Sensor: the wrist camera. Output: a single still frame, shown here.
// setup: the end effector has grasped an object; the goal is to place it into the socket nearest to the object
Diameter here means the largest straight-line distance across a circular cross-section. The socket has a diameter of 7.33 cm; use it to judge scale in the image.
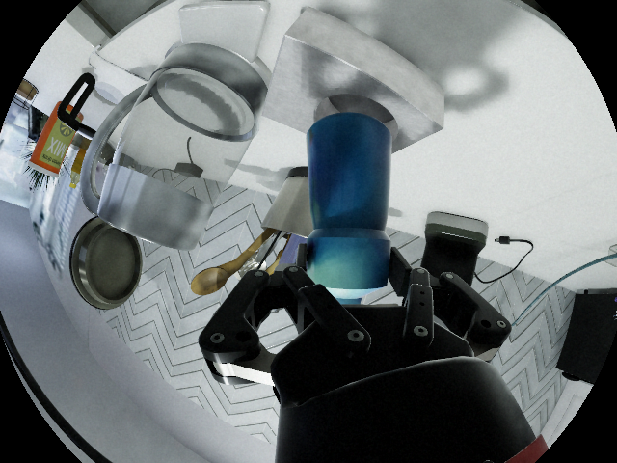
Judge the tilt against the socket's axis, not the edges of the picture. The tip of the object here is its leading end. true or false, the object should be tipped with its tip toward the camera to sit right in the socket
false
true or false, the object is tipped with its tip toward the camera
true
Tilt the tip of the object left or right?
Right
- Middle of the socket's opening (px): (356, 124)
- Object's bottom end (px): (348, 134)
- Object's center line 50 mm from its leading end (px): (349, 189)
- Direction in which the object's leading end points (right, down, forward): [0.04, -0.99, 0.09]
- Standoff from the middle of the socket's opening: 12.2 mm
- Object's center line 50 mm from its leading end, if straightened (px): (332, 185)
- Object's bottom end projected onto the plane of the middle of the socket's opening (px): (352, 123)
